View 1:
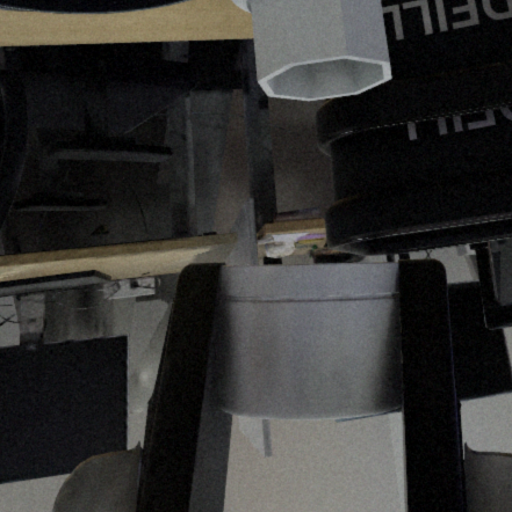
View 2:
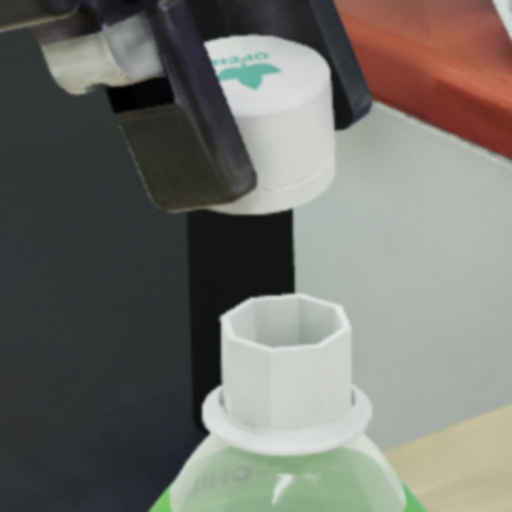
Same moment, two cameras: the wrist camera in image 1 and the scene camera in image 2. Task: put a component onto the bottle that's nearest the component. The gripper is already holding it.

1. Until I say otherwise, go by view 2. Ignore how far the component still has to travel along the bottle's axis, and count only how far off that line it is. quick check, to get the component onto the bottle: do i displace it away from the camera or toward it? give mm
away from the camera, 2.3 mm

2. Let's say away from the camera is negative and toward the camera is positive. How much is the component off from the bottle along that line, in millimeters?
+2.3 mm

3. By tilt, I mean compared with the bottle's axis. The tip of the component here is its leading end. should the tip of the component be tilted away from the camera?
no

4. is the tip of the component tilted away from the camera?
yes

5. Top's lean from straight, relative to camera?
7° toward the camera.

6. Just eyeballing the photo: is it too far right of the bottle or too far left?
It's too far left.
